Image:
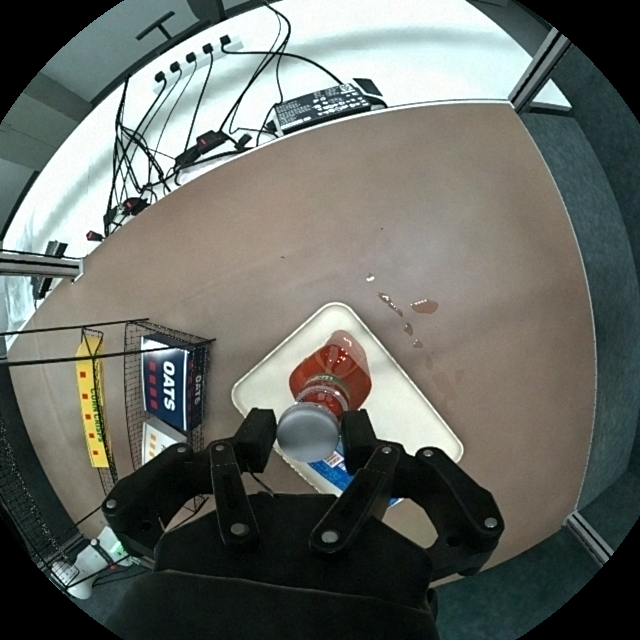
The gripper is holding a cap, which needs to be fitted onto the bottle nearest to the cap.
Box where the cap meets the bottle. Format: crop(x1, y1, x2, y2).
crop(260, 360, 360, 460)
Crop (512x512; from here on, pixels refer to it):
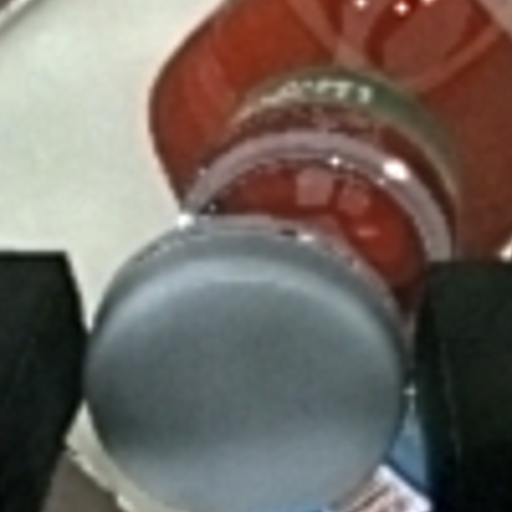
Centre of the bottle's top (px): [297, 302]
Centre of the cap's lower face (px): [248, 356]
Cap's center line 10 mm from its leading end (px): [243, 397]
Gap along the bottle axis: 15.2 mm
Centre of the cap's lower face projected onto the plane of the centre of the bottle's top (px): [268, 307]
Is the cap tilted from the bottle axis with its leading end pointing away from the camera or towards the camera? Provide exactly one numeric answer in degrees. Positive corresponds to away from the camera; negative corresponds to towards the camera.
-0.4
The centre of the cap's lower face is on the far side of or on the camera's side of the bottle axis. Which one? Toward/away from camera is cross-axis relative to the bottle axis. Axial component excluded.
Far side
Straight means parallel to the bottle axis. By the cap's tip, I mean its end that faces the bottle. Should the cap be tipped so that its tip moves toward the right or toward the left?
Its tip should move toward the right.
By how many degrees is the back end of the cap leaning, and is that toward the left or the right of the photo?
7.0°, toward the right.
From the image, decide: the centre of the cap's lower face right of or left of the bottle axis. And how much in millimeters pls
3.4 mm left
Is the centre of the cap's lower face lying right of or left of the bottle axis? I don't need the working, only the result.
Left
